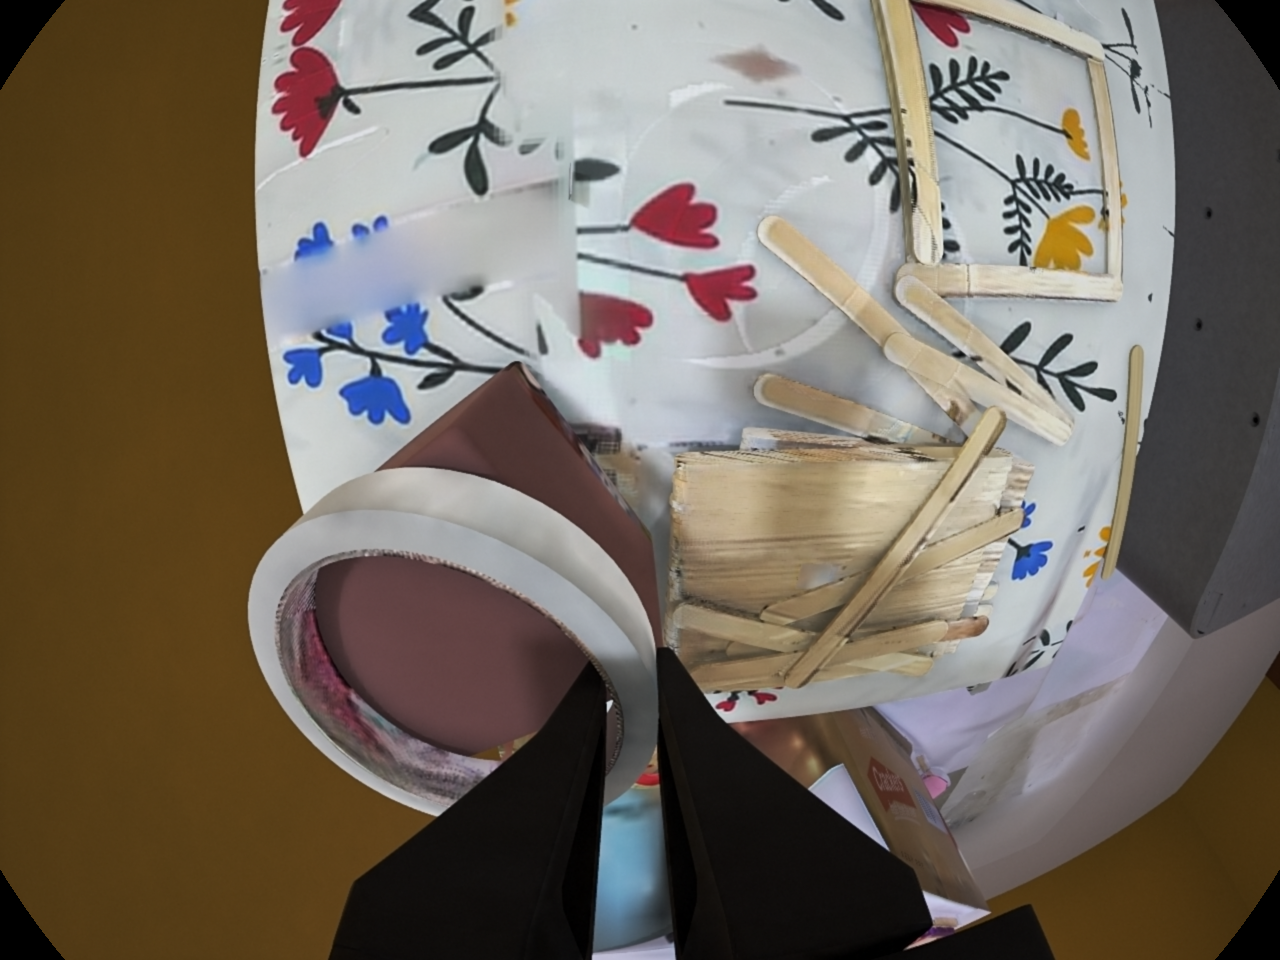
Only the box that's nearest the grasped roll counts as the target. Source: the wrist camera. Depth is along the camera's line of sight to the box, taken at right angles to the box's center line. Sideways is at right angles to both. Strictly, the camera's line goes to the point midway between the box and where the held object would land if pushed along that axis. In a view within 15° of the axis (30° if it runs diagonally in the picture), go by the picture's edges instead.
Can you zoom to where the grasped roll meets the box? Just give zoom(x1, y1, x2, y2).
zoom(240, 260, 940, 960)
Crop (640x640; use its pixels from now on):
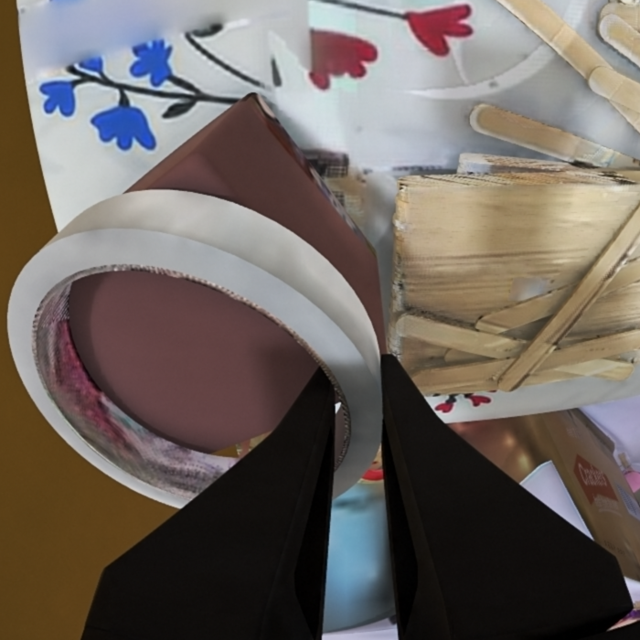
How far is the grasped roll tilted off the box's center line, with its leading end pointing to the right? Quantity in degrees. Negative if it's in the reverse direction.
1
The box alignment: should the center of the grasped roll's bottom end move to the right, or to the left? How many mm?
5.2 mm left
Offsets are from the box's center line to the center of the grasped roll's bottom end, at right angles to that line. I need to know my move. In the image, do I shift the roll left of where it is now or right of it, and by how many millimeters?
Left of it, 5.2 mm
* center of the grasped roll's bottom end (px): [199, 366]
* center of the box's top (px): [183, 353]
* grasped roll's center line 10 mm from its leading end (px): [189, 393]
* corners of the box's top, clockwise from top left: [11, 311], [193, 154], [391, 382], [186, 464]
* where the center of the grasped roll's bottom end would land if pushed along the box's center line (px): [201, 360]
